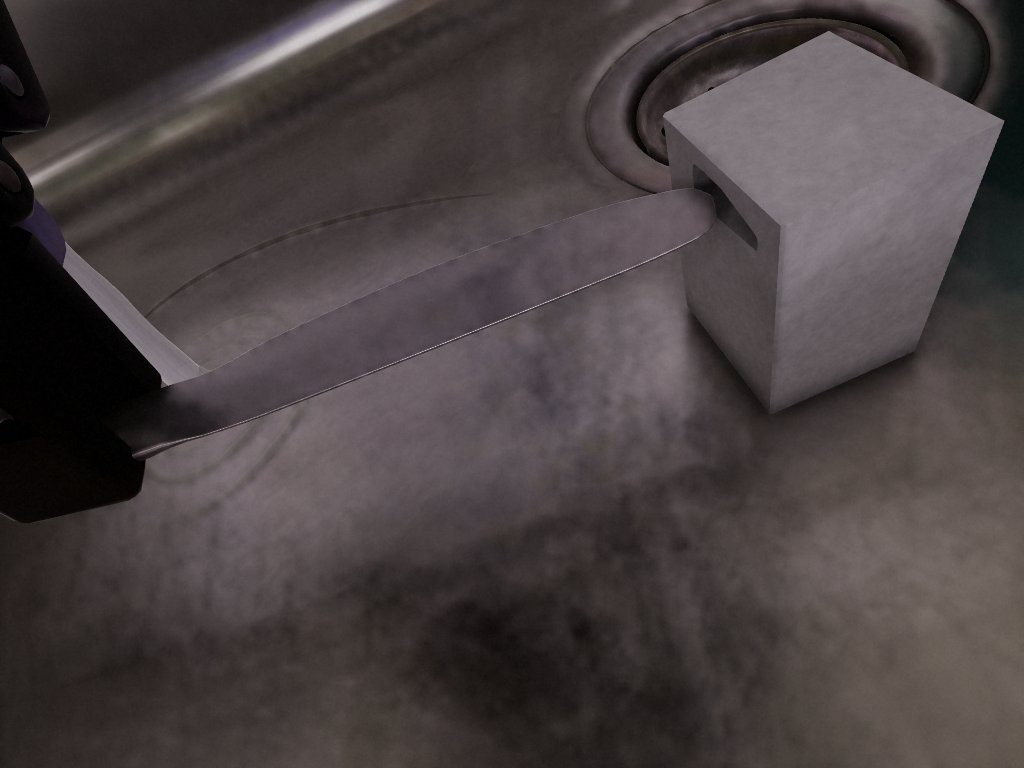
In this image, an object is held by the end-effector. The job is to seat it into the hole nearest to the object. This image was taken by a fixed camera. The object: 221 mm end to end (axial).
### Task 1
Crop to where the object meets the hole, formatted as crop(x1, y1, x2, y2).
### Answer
crop(360, 0, 820, 460)
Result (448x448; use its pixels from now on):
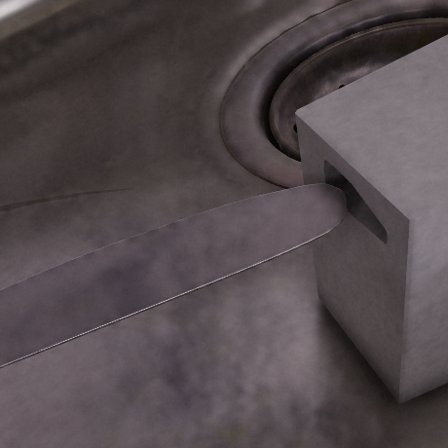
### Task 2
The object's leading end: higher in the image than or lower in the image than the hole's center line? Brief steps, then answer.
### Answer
Leading end at (345, 194), hole at (353, 202)
Gap along the axis ≈ 0.4 mm
Pushed straight in, it lands at (347, 193)
Its miss has a component of 10.2 px up in the image
Scale that way ≈ 6.11 px/mm
Offset = 10.2 / 6.11 = 1.7 mm
So: higher
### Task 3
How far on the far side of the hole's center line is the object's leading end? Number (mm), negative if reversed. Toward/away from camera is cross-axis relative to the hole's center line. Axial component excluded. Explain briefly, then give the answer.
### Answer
Leading end at (345, 194), hole at (353, 202)
Gap along the axis ≈ 0.4 mm
Pushed straight in, it lands at (347, 193)
Its miss has a component of 2.0 px away from the camera
Scale that way ≈ 2.35 px/mm
Offset = 2.0 / 2.35 = 0.9 mm
So: +0.9
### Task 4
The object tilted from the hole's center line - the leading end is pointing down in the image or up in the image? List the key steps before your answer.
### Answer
Leading end at (345, 194)
50 mm back along its center line: (68, 304)
If it were straight, that would be at (76, 324)
The difference has a component of 22.1 px up in the image
At about 5.82 px/mm, that's 22.1 / 5.82 = 3.8 mm
Its back end leans asin(3.8 / 50) = 4° that way, so its leading end points down in the image
So: down
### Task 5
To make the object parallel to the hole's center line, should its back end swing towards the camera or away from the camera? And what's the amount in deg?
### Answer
1 degree towards
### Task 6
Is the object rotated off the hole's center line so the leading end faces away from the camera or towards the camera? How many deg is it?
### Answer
1 degree towards
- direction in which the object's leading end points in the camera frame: [0.93, -0.35, -0.10]
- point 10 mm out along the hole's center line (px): (297, 229)
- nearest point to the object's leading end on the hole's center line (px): (351, 203)
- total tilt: 5 degrees
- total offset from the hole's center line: 1.9 mm
